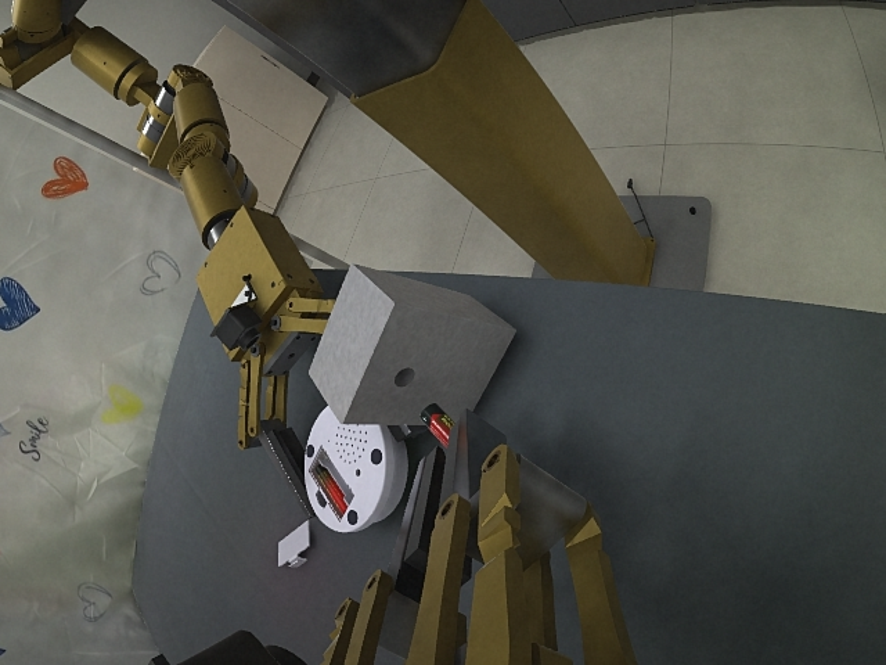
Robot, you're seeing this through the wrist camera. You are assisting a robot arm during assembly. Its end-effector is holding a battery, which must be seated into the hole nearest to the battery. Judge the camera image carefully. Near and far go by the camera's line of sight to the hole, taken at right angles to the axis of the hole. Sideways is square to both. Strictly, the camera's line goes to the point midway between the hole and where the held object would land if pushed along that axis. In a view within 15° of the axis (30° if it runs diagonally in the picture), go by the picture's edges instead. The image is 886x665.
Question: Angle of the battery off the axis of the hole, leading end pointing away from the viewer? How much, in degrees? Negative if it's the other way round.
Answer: -12
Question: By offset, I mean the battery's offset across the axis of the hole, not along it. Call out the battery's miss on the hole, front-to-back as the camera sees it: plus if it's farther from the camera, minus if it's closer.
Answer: +4 mm
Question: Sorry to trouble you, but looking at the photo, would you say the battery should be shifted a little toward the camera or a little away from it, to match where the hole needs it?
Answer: toward
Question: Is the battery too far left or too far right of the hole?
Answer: left
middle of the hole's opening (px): [404, 377]
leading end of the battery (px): [426, 409]
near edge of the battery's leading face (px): [423, 405]
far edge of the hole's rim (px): [409, 383]
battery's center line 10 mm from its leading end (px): [440, 424]
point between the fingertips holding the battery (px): [462, 452]
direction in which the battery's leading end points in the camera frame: [-0.63, -0.59, 0.50]
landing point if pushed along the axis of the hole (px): [404, 384]
